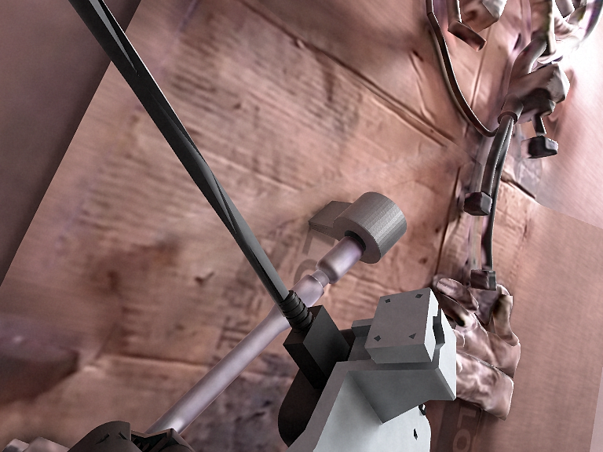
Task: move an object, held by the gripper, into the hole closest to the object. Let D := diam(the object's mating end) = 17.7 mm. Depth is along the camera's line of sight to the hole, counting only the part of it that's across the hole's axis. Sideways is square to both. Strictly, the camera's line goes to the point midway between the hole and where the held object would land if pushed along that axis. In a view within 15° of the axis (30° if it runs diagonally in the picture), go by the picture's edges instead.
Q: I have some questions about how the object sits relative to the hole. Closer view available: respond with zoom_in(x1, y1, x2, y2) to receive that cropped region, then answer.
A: zoom_in(300, 200, 400, 300)
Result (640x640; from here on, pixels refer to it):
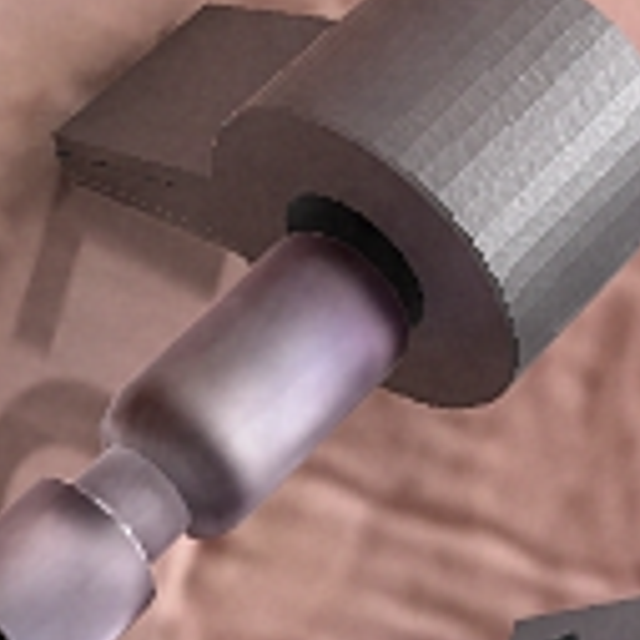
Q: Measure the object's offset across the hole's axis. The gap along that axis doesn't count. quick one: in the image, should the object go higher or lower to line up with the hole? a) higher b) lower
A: a
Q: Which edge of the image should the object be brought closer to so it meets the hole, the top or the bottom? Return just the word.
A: top
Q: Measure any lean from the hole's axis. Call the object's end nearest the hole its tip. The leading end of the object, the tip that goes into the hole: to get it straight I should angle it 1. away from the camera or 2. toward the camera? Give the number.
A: 2
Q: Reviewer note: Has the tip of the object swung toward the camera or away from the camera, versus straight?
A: The tip has swung 4° away from the camera.
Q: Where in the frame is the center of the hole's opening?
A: [353, 263]
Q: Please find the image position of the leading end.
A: [345, 295]
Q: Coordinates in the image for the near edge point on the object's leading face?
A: [378, 264]
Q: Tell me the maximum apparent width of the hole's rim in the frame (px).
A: 177 px
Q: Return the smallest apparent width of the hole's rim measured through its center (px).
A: 82 px
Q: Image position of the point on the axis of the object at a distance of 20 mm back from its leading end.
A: [223, 413]
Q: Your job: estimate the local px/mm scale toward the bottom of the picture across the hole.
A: 9.5
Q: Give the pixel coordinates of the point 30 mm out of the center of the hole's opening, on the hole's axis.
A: [164, 447]
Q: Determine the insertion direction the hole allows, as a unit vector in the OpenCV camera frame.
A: [0.71, -0.60, 0.38]
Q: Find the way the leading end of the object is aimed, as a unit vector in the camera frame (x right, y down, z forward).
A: [0.70, -0.57, 0.44]
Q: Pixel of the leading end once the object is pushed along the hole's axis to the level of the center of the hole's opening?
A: [366, 275]
